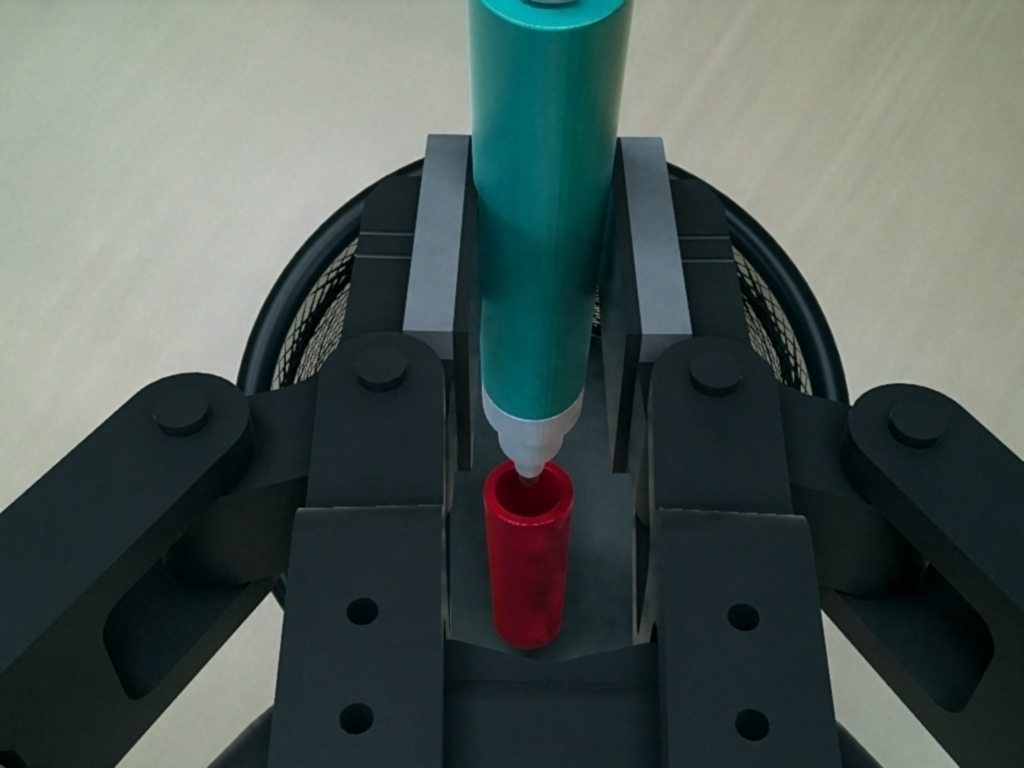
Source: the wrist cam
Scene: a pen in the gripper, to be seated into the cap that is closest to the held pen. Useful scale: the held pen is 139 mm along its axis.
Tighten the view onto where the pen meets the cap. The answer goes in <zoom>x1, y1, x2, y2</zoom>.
<zoom>420, 270, 680, 530</zoom>
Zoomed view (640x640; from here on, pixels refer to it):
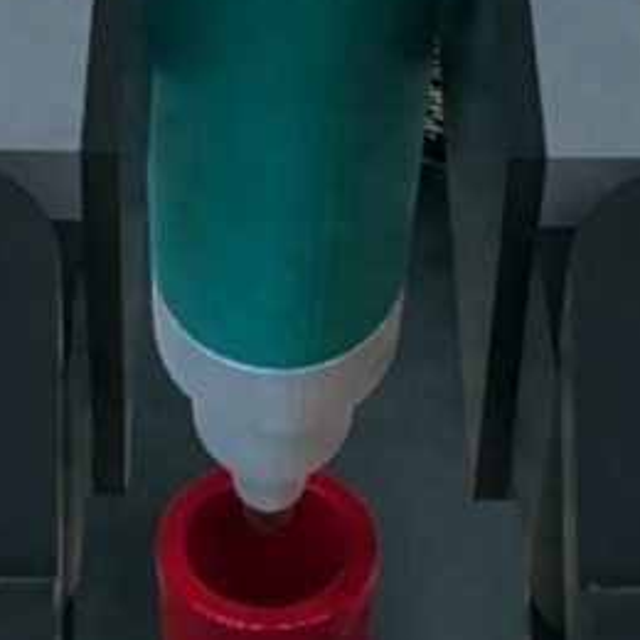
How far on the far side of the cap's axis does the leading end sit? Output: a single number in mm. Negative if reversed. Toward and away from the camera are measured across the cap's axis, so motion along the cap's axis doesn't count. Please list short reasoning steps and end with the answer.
Leading end at x=267, y=514, cap at x=267, y=541
Gap along the axis ≈ 1.9 mm
Pushed straight in, it lands at x=267, y=530
Its miss has a component of 10.4 px away from the camera
Scale that way ≈ 10.23 px/mm
Offset = 10.4 / 10.23 = 1.0 mm
Answer: 1.0
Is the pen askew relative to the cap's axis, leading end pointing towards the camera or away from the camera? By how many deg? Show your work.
If it were straight, the pen would be seen about 40° from end-on
It's seen about 22° from end-on
Its tail end leans 40 - 22 = 18° towards the camera, so its leading end points away from the camera
Answer: away, 18 degrees
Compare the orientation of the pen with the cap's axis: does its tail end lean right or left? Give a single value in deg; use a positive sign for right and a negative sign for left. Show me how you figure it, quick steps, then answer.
Leading end at x=267, y=514
50 mm back along its center line: x=281, y=209
If it were straight, that would be at x=272, y=5
The difference has a component of 10.3 px right
At about 16.17 px/mm, that's 10.3 / 16.17 = 0.6 mm
Its tail end leans asin(0.6 / 50) = 1° that way, so its leading end points left
Answer: 1
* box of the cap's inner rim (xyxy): [185, 478, 349, 605]
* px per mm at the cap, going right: 13.3
